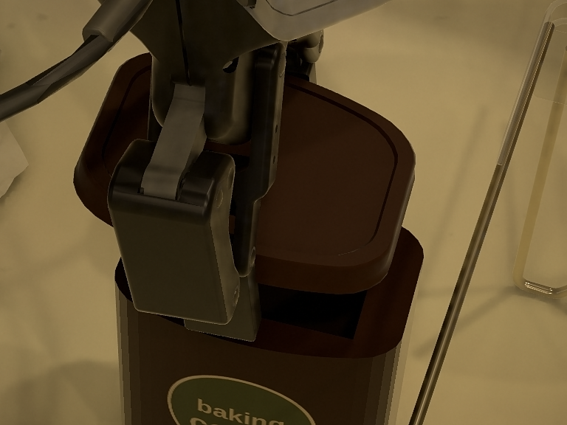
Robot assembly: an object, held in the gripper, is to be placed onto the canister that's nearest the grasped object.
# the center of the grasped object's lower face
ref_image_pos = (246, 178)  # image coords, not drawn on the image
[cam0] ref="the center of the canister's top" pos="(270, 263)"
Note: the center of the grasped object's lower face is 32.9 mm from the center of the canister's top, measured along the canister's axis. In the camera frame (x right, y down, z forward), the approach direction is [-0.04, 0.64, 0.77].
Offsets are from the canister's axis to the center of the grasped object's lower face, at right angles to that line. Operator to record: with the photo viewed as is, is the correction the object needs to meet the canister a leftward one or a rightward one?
Rightward
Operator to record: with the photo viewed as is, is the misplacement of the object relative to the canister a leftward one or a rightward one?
Leftward
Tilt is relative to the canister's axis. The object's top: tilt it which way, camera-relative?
Away from the camera.
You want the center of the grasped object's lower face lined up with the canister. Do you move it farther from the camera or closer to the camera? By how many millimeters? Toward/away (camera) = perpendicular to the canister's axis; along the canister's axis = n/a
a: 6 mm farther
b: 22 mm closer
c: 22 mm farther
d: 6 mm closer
d
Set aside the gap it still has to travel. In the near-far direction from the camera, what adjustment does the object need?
Move it nearer the camera.
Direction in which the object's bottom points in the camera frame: [-0.15, 0.55, 0.82]
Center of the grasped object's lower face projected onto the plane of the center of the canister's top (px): (243, 246)
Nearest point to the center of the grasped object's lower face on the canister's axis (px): (274, 196)
